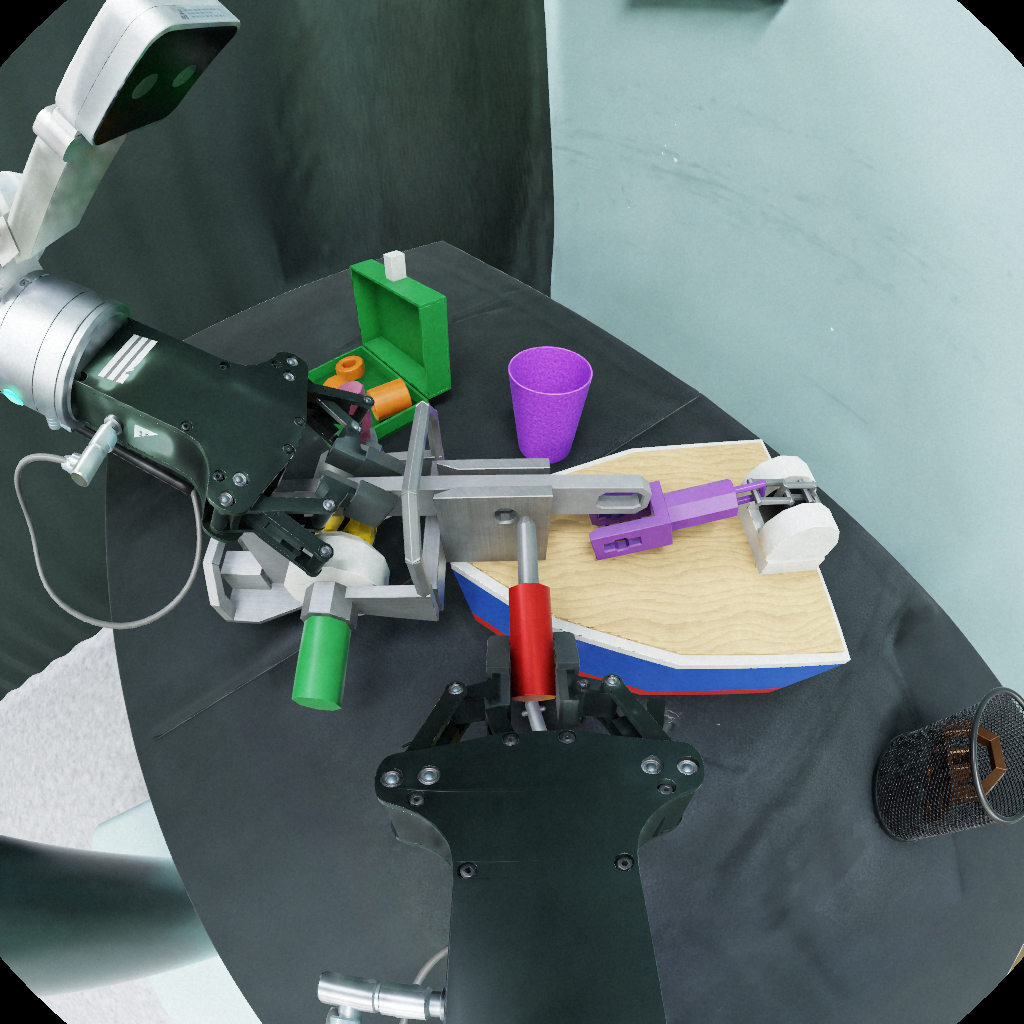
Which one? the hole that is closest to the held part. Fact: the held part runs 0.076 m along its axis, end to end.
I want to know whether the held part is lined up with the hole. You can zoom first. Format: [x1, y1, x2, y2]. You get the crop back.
[470, 480, 570, 580]
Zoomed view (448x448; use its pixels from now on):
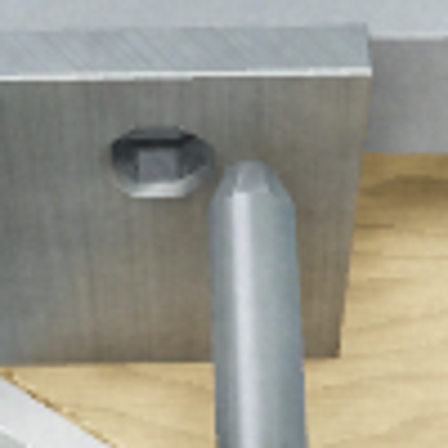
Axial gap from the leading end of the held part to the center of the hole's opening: 3 mm

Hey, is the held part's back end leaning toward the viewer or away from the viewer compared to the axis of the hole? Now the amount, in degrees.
6 deg away

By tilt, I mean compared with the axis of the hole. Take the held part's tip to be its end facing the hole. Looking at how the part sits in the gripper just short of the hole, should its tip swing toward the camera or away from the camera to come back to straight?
Its tip should swing 6° away from the camera.
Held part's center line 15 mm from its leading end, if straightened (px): (254, 301)
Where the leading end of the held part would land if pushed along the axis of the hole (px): (247, 143)
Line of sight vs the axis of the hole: 53 deg
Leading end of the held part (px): (248, 169)

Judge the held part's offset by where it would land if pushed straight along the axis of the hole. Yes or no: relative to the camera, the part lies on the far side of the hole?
No
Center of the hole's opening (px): (158, 162)
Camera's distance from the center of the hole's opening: 20.3 cm
